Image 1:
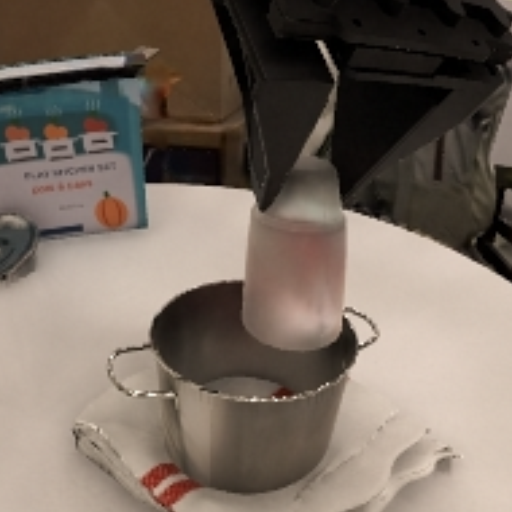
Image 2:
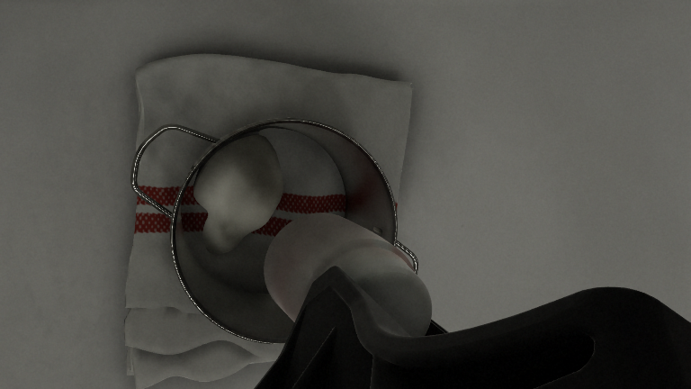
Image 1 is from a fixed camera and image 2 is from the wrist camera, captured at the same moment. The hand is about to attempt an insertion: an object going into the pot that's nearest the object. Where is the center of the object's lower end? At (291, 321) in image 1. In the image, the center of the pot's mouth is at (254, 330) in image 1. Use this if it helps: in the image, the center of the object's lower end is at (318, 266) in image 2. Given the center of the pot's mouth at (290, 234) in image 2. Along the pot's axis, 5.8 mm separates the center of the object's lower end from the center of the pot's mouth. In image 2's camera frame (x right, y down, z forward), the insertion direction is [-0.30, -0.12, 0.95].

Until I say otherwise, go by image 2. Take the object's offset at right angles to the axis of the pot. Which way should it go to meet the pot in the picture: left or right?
Left

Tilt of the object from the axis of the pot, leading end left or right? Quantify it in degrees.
1° right

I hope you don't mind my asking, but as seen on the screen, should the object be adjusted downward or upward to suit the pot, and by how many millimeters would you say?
Upward, 12.9 mm
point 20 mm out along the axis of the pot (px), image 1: (256, 292)
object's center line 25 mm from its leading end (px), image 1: (298, 272)
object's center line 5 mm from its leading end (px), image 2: (321, 269)
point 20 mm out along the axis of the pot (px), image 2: (301, 244)
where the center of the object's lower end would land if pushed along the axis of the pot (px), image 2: (315, 262)
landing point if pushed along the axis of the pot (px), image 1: (290, 331)

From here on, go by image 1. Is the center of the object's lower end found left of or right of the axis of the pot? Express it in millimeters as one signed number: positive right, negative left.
16.4
